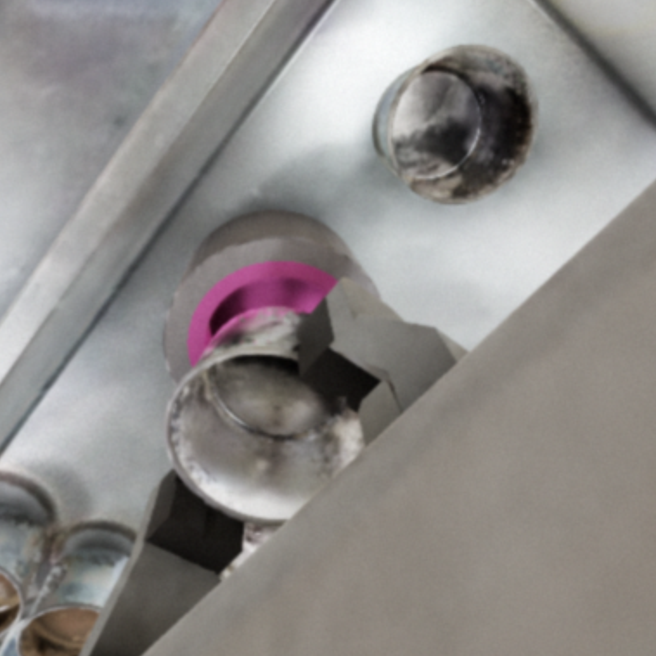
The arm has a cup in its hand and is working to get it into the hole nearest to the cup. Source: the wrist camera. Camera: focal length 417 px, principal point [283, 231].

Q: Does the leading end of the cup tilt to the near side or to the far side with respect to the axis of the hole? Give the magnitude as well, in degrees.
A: 1.8 degrees to the far side

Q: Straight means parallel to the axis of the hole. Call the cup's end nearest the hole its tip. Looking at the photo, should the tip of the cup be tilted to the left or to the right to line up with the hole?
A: To the left.

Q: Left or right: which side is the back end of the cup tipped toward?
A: Left

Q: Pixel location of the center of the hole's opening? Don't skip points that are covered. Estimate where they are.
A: [278, 344]

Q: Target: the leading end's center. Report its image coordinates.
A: [280, 374]

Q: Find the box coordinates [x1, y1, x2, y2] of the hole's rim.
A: [204, 276, 350, 406]

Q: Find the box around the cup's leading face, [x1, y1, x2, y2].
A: [206, 303, 357, 438]

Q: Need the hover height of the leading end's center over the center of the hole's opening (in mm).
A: 13.9

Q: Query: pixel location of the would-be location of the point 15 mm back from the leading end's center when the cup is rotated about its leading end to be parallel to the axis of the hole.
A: [284, 414]

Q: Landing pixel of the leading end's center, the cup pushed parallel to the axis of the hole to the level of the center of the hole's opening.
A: [277, 345]

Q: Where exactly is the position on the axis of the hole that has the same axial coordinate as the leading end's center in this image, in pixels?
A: [280, 373]

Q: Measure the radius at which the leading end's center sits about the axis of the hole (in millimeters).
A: 0.2
